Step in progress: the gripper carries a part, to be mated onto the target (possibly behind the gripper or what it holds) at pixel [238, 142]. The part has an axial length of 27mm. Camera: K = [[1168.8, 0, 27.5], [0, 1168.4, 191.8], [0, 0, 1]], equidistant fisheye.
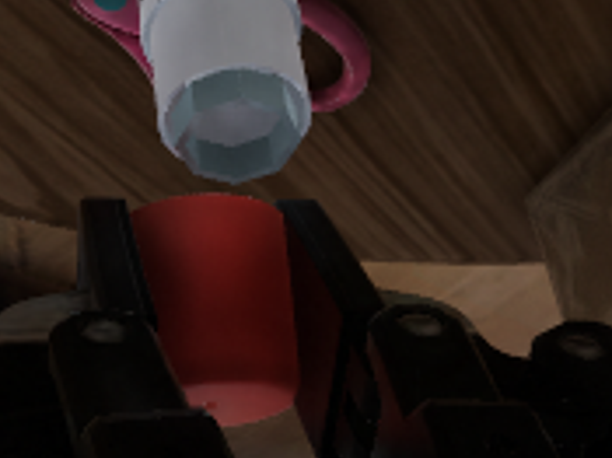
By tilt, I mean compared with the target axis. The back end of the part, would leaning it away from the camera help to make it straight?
No
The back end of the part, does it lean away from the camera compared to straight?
Yes
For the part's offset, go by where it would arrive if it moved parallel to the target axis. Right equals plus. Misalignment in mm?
-7.6 mm
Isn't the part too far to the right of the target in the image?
No
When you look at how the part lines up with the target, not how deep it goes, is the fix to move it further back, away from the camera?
No
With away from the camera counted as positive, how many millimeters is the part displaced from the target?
6.4 mm
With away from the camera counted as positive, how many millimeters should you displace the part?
-6.4 mm
